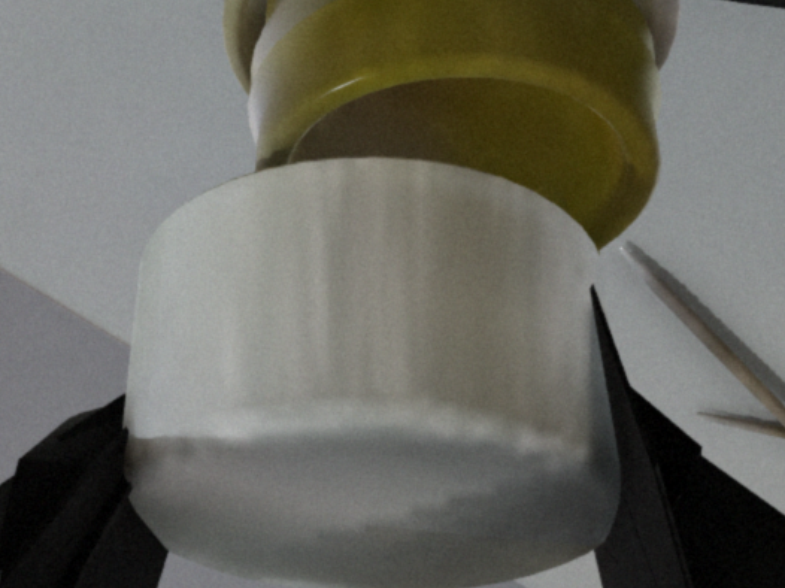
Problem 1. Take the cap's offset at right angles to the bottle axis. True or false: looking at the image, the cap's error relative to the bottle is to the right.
False
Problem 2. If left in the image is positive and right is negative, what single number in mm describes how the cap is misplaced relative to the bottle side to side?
+7 mm
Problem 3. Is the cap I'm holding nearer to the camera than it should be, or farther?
It's farther than it should be.
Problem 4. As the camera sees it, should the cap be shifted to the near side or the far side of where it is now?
the near side
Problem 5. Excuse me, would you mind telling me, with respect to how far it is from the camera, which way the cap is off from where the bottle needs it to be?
Too far from the camera
